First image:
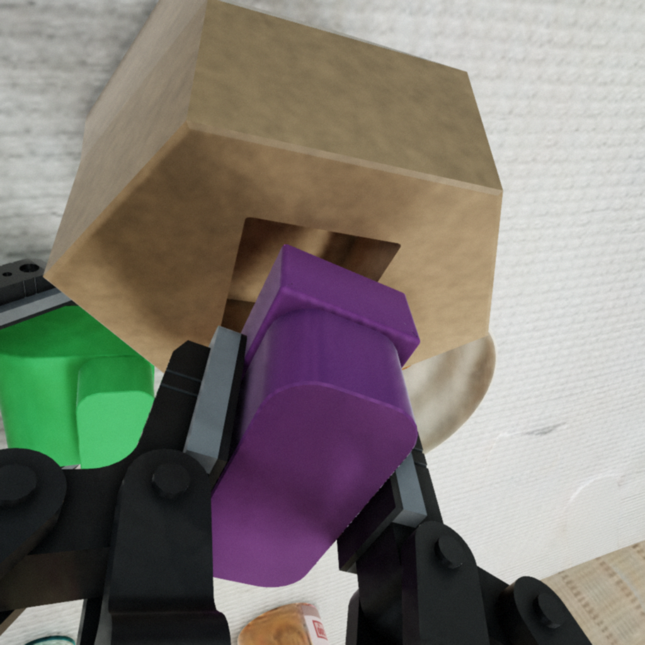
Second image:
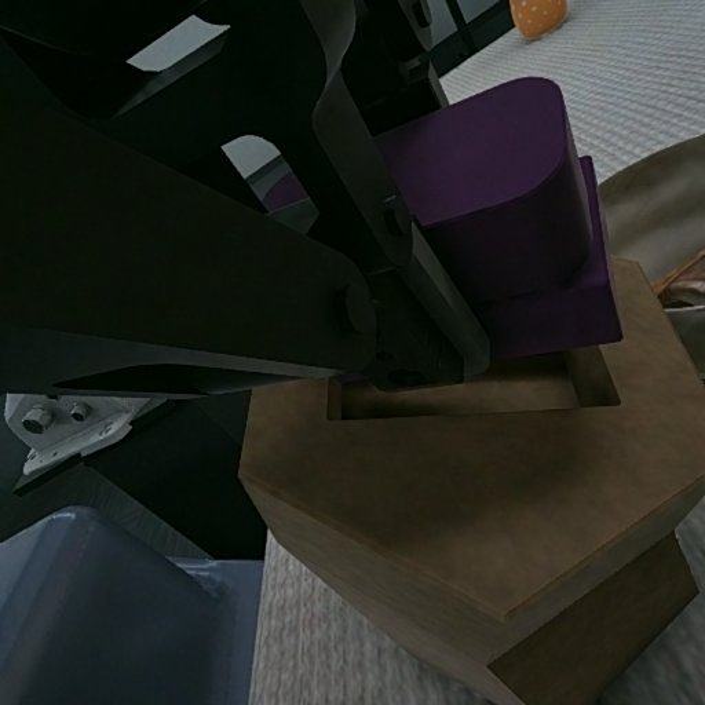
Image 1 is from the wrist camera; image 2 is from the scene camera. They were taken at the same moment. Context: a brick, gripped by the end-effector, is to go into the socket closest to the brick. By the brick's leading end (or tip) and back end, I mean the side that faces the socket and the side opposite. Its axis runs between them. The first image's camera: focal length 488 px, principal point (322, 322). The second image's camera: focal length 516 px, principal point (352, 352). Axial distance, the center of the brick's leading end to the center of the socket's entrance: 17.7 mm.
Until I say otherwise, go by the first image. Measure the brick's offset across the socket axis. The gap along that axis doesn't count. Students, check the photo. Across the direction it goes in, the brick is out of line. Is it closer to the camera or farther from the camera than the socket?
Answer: Closer
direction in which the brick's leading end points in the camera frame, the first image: [-0.04, -0.57, 0.82]
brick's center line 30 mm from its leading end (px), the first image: (288, 464)
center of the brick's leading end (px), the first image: (290, 369)
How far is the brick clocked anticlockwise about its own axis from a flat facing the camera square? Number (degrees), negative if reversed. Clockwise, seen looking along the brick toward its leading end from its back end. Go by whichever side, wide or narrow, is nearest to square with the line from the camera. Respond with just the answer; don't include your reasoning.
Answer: -23
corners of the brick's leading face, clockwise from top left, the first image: (283, 242), (407, 294), (295, 460), (193, 431)
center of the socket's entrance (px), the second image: (460, 355)
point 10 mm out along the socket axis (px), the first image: (291, 343)
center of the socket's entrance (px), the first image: (291, 311)
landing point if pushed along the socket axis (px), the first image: (291, 310)
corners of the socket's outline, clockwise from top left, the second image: (331, 314), (579, 296), (622, 405), (326, 421)
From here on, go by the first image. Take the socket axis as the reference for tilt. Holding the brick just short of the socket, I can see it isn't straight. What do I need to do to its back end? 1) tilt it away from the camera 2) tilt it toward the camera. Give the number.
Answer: 1
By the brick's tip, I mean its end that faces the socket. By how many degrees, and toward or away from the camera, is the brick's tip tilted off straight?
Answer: 25 degrees, away from the camera.
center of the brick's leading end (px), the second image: (461, 306)
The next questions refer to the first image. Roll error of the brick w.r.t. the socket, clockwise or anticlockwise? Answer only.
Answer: clockwise
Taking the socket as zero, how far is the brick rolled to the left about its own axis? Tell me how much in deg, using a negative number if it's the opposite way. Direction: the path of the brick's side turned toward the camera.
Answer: -10
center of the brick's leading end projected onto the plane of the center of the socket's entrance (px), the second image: (458, 356)
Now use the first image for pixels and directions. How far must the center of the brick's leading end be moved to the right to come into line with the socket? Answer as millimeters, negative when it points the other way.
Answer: 0
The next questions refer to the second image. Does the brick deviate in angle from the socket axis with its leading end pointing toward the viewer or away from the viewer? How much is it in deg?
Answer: away, 11 deg
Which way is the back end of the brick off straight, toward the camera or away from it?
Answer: Toward the camera, by 11°.
